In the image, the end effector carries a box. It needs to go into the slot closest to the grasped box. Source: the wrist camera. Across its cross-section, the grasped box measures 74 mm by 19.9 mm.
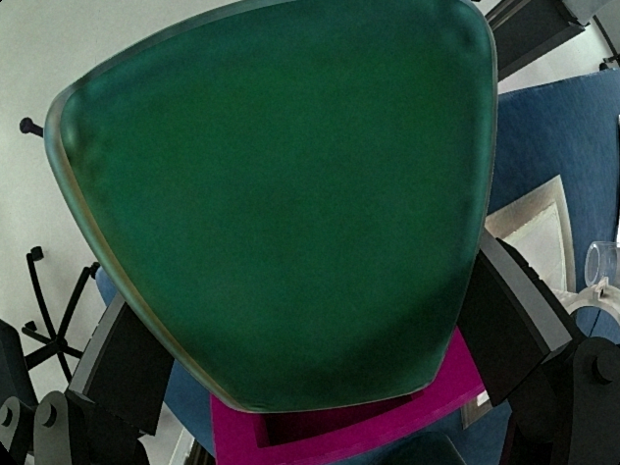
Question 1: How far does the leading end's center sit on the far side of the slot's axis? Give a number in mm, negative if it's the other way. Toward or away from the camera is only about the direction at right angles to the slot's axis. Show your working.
Leading end at (329, 385), slot at (335, 406)
Gap along the axis ≈ 21.1 mm
Pushed straight in, it lands at (334, 402)
Its miss has a component of 4.3 px farther from the camera
Scale that way ≈ 2.0 px/mm
Offset = 4.3 / 2.0 = 2.2 mm
Answer: 2.2

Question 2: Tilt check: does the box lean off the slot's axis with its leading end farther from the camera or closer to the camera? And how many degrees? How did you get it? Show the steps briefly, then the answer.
If it were straight, the box would be seen about 23° from end-on
It's seen about 24° from end-on
Its back end leans 24 - 23 = 1° farther from the camera, so its leading end points closer to the camera
Answer: Closer, 1 deg

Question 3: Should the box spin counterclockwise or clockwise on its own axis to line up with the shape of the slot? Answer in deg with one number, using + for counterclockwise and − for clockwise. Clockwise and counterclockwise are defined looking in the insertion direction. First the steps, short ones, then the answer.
Across its leading end, its midline runs from (247, 391) to (413, 369)
Matched to the slot, that would run from (247, 406) to (407, 355)
So it's rolled about 12° clockwise
Answer: 12

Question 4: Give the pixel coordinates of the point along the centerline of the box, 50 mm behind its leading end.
(301, 305)

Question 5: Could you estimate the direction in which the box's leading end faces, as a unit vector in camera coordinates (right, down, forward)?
[0.16, 0.84, 0.52]

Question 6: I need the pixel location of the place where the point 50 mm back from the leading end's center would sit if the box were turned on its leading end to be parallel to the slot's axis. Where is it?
(304, 306)

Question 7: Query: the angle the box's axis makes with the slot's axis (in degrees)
1 deg
